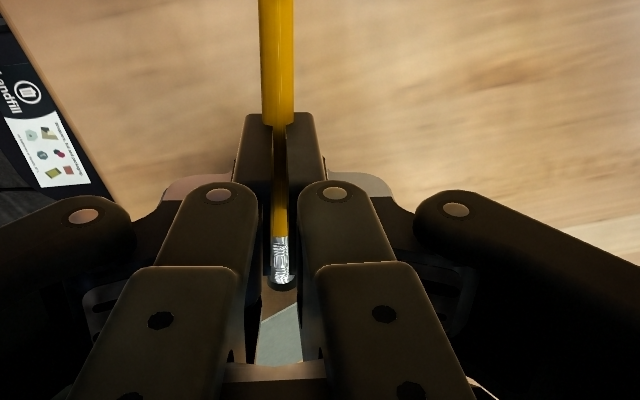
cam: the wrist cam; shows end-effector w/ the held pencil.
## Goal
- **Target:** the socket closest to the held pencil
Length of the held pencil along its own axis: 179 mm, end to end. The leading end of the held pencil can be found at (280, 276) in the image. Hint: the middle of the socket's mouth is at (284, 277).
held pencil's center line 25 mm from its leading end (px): (279, 198)
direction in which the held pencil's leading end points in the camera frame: [-0.03, 0.87, 0.49]
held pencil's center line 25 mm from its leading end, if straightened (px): (262, 207)
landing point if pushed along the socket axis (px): (283, 287)
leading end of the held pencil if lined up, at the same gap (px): (281, 266)
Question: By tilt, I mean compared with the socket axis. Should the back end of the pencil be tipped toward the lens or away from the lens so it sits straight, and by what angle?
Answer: Toward the lens, 6°
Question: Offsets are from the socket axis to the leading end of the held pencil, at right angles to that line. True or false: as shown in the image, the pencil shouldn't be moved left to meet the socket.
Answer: True
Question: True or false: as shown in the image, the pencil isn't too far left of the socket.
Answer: False
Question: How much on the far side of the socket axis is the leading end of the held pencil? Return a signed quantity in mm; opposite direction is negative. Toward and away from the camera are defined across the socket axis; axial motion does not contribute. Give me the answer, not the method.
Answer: -3.7
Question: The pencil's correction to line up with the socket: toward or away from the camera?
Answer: Away
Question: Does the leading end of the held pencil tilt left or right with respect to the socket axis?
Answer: left
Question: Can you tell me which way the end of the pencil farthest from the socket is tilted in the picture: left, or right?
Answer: Right
